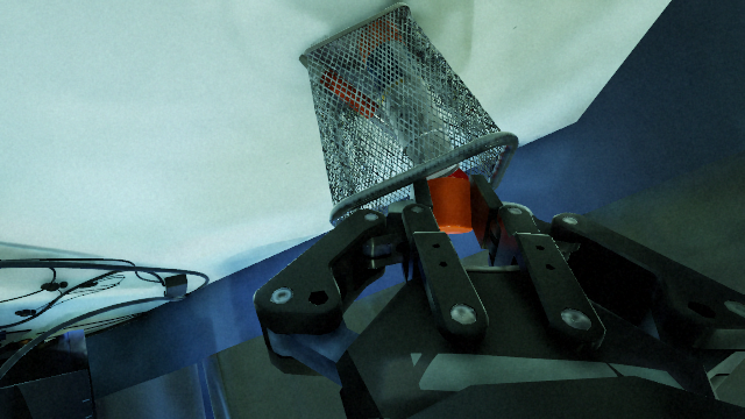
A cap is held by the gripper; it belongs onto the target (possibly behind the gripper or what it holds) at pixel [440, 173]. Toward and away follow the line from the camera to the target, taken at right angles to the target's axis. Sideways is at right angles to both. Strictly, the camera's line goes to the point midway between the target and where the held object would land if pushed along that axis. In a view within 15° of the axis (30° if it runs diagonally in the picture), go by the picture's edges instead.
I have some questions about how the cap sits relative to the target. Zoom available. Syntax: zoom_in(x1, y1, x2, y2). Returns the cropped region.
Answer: zoom_in(390, 130, 520, 260)
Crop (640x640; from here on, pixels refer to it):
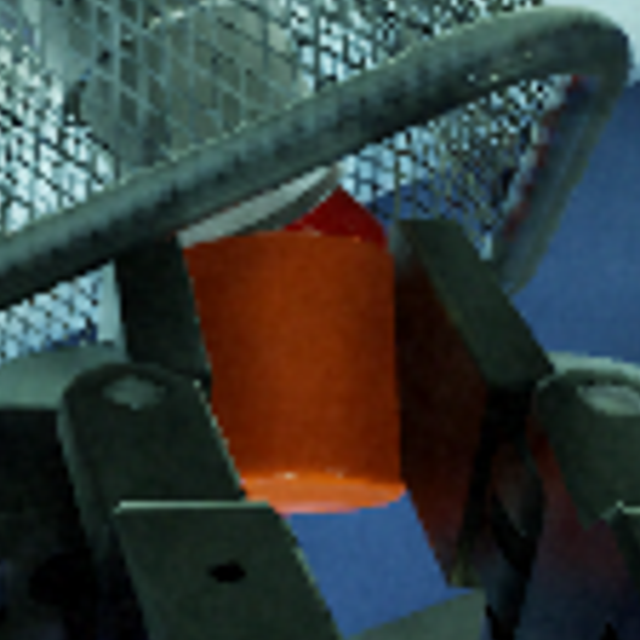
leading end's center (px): (268, 269)
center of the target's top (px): (246, 214)
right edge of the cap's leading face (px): (397, 259)
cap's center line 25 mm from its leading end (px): (275, 497)
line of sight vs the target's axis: 73°
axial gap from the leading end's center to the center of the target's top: 6.2 mm
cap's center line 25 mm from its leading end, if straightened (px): (366, 478)
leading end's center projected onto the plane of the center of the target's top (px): (246, 220)
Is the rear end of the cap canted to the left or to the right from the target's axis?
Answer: left
